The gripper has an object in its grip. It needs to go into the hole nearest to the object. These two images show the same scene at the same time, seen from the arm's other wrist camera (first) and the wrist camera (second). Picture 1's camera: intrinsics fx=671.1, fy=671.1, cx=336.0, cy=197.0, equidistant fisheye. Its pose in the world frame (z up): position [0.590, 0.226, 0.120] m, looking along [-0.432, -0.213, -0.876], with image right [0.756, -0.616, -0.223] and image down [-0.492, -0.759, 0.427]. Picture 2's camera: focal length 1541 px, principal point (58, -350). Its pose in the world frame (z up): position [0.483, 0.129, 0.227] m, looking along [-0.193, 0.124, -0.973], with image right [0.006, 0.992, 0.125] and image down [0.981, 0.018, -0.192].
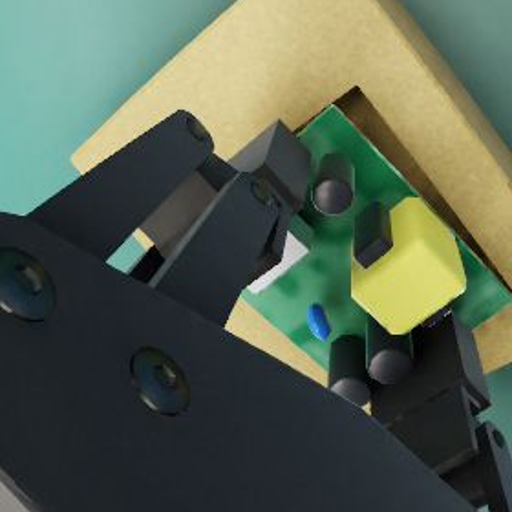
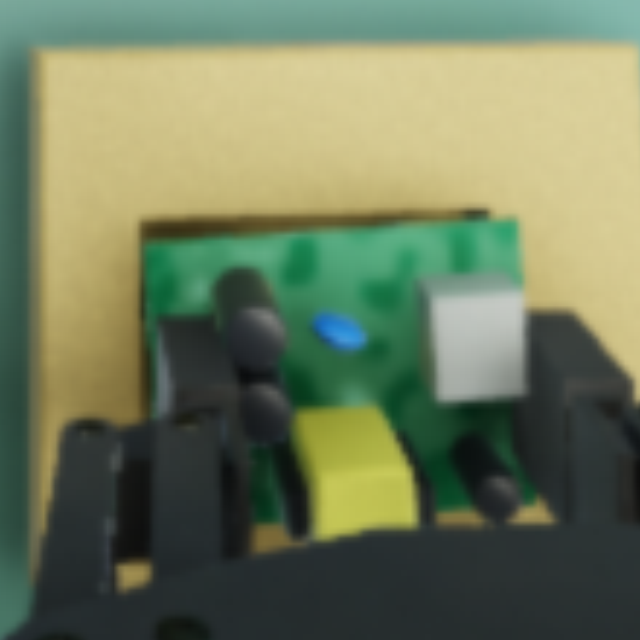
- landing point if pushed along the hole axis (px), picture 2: (321, 355)
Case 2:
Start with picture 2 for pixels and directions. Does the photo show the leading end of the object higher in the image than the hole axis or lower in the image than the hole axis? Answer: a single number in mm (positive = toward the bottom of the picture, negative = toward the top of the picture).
-0.5
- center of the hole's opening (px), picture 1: (361, 246)
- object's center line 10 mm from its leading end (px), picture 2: (355, 407)
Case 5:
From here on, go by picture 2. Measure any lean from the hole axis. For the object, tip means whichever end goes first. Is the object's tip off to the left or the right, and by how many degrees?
The right, 6°
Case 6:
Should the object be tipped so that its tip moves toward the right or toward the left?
Its tip should move toward the left.
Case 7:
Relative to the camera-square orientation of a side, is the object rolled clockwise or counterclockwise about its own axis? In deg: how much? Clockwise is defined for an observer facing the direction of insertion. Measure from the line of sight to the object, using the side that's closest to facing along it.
21° clockwise
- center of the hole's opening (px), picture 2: (322, 359)
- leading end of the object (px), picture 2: (338, 370)
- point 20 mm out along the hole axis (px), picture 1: (336, 308)
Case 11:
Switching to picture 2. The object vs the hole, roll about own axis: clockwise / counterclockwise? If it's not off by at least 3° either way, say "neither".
counterclockwise
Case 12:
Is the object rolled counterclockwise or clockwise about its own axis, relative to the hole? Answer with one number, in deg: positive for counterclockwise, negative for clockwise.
4
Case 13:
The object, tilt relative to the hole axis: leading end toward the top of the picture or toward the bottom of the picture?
up
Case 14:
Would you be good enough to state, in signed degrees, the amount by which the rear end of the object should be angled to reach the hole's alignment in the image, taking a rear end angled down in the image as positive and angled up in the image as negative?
-10°
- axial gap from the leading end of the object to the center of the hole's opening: 7.5 mm
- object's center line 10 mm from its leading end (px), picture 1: (350, 300)
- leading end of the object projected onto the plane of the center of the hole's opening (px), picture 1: (359, 248)
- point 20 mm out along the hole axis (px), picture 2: (371, 402)
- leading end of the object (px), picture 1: (351, 269)
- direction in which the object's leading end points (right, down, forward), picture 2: [-0.02, 0.02, 1.00]
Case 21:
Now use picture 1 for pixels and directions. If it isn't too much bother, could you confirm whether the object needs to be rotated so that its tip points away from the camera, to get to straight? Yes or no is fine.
No
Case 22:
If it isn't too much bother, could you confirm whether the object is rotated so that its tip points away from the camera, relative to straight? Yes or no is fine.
Yes
